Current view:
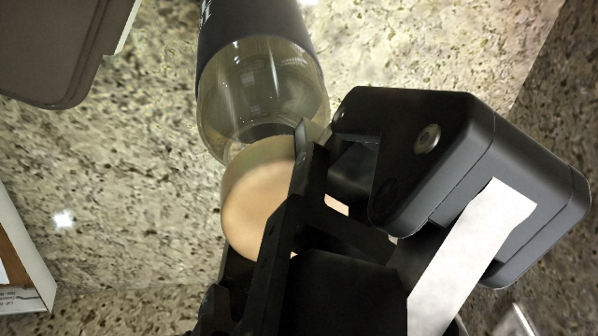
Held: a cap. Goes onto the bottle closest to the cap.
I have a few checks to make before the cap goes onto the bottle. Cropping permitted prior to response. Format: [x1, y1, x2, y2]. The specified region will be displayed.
[160, 70, 370, 280]
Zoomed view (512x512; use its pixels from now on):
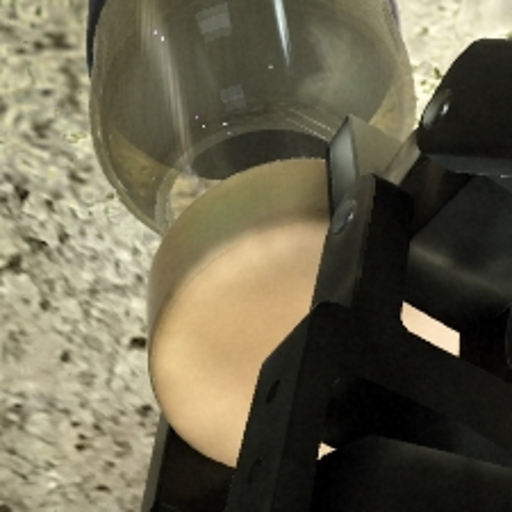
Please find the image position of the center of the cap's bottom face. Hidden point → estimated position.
(293, 286)
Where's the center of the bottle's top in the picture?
(268, 211)
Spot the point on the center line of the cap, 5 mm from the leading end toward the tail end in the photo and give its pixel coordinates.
(298, 303)
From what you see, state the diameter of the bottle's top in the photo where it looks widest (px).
224
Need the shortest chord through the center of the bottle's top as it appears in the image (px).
169
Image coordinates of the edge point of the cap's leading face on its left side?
(147, 314)
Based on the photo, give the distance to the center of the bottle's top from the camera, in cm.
18.5 cm
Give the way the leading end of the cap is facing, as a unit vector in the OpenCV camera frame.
[-0.19, -0.50, 0.84]
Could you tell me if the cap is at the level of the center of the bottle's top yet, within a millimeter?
No
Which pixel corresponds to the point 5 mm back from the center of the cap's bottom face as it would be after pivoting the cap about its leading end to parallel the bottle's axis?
(297, 308)
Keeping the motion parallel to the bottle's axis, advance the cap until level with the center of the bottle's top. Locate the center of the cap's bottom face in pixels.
(282, 213)
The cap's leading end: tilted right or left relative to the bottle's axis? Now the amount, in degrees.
3° left
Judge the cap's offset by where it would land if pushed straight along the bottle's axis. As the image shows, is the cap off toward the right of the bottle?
Yes
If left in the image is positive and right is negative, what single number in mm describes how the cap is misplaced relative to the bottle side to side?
-2.5 mm
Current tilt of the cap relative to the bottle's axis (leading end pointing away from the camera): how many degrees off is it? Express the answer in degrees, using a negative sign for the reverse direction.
12
